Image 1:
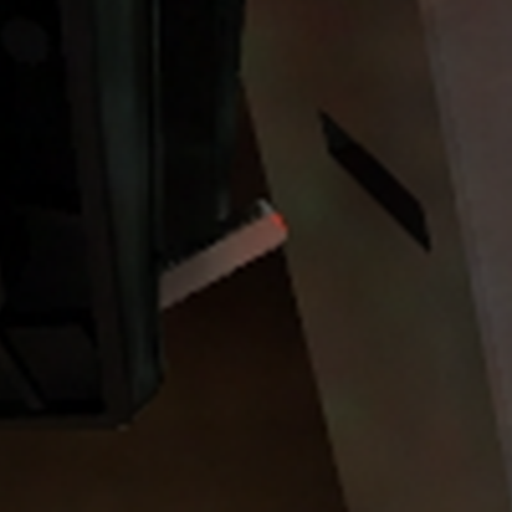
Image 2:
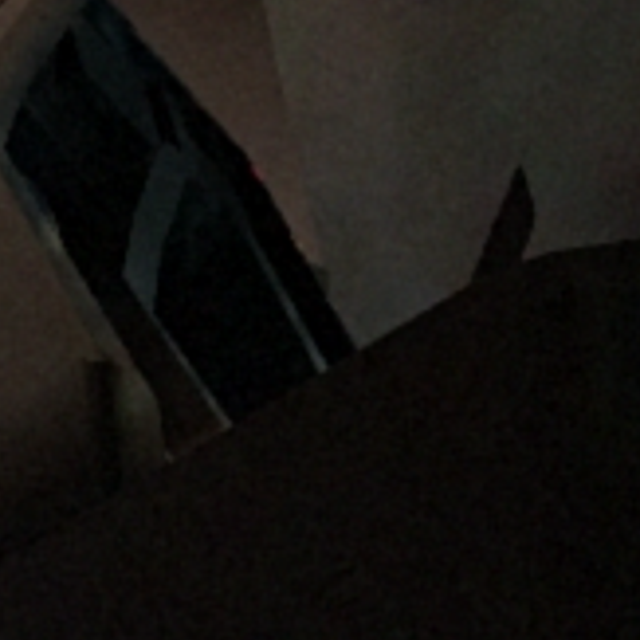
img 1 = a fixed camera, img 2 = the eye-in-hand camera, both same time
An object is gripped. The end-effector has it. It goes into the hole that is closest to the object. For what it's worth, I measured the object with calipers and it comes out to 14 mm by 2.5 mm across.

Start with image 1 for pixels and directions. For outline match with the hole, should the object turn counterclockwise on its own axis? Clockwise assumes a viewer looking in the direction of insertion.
No
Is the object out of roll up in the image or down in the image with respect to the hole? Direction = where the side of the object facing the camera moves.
Up
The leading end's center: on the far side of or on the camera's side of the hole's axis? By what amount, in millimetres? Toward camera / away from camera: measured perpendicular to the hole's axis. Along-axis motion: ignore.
0.0 mm
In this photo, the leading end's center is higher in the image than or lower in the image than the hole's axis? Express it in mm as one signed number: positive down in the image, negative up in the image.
0.3
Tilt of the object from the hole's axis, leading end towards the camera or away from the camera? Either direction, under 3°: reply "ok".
Towards
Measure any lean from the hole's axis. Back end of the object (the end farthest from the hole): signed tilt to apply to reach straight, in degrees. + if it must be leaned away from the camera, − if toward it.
-10.6°
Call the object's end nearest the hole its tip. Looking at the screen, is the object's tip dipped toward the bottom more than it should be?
No
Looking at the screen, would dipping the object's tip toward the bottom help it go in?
Yes
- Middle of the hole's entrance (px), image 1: [372, 176]
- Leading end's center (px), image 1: [276, 216]
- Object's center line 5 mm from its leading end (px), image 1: [209, 254]
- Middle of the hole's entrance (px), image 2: [471, 328]
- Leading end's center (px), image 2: [320, 308]
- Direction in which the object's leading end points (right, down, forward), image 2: [0.94, 0.33, 0.11]
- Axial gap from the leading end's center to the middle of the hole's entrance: 6.8 mm
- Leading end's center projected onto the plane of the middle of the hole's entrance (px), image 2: [469, 328]
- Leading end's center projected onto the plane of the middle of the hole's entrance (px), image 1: [374, 180]
